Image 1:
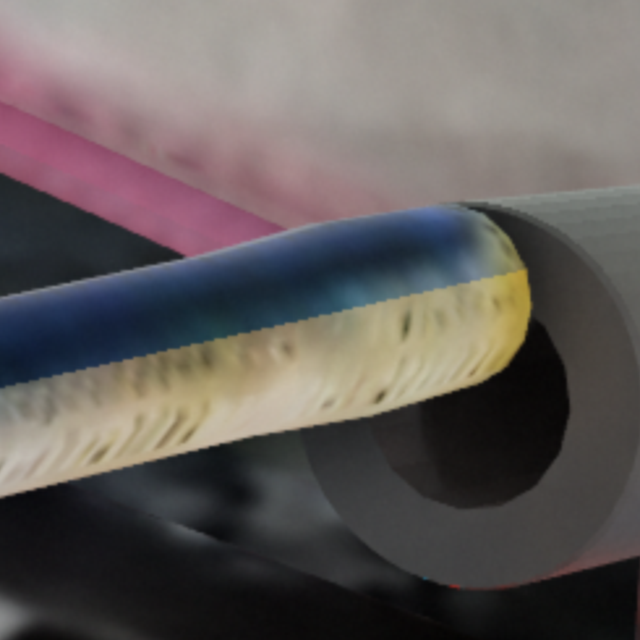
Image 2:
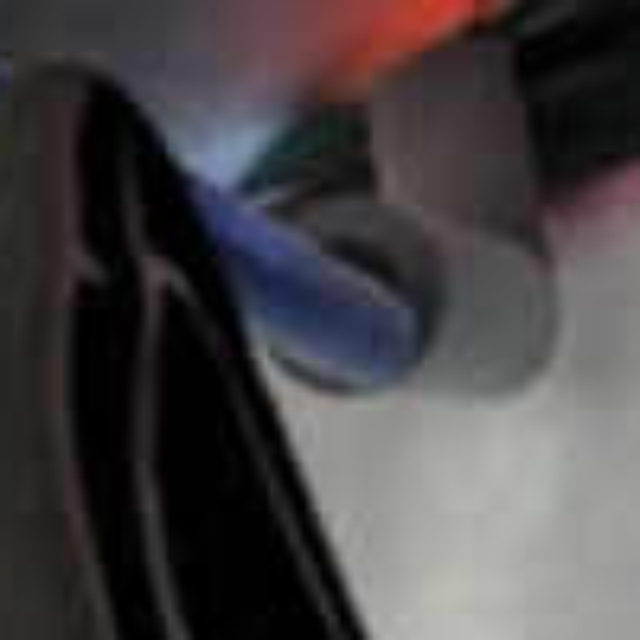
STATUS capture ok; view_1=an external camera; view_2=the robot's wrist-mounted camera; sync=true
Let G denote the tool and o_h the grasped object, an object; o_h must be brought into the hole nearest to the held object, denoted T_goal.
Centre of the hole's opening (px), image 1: (467, 397)
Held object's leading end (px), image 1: (451, 294)
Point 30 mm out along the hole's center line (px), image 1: (131, 455)
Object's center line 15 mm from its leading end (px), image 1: (260, 338)
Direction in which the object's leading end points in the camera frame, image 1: [0.38, -0.21, 0.90]
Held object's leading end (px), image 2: (368, 338)
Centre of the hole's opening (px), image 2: (345, 295)
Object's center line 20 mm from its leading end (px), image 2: (291, 293)
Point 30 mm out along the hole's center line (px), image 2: (201, 264)
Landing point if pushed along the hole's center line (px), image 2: (375, 339)
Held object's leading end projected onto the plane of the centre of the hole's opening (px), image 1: (468, 292)
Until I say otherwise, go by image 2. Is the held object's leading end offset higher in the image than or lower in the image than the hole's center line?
Lower
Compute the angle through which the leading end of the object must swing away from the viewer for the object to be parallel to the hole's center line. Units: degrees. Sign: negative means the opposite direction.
-1
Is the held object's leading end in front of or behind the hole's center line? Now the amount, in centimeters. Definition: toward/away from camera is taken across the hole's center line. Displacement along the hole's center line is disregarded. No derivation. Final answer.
In front, 0.33 cm
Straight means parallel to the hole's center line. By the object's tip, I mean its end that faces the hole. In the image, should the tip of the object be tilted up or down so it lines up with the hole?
up
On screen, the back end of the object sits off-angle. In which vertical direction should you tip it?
Down
